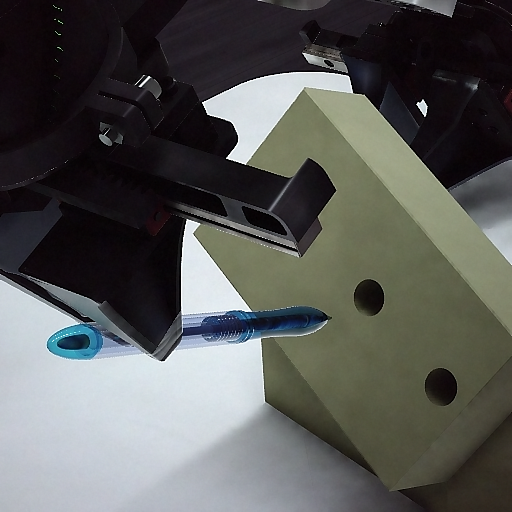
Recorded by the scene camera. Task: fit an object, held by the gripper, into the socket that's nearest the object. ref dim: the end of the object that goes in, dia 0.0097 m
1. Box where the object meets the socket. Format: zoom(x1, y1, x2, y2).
zoom(240, 250, 400, 410)
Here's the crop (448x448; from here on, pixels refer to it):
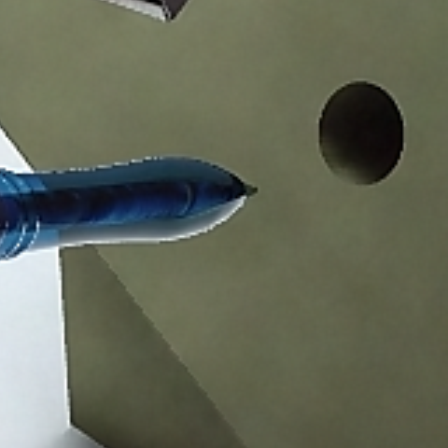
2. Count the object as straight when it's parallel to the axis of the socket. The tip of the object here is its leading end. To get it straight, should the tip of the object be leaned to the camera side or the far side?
Lean it 2.8° to the camera side.
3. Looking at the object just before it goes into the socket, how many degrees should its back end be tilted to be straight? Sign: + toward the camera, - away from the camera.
-2.8°
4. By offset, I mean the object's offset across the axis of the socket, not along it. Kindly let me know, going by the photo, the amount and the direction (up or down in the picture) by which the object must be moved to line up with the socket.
Up, 6.4 mm
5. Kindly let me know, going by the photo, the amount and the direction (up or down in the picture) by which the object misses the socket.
Down, 6.4 mm
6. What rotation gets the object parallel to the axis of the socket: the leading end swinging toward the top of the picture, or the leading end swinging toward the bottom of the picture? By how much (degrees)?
down, 1.8°
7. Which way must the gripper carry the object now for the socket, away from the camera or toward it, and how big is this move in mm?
Toward the camera, 2.4 mm.
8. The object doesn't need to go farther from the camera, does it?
No, it doesn't.
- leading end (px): x=256, y=189
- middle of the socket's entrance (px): x=360, y=133
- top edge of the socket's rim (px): x=359, y=81
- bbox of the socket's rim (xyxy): [318, 81, 404, 185]
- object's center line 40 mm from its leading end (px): x=63, y=208
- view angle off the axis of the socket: 34.7°
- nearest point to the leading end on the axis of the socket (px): x=271, y=136
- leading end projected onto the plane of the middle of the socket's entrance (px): x=346, y=186
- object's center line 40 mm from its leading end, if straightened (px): x=49, y=198
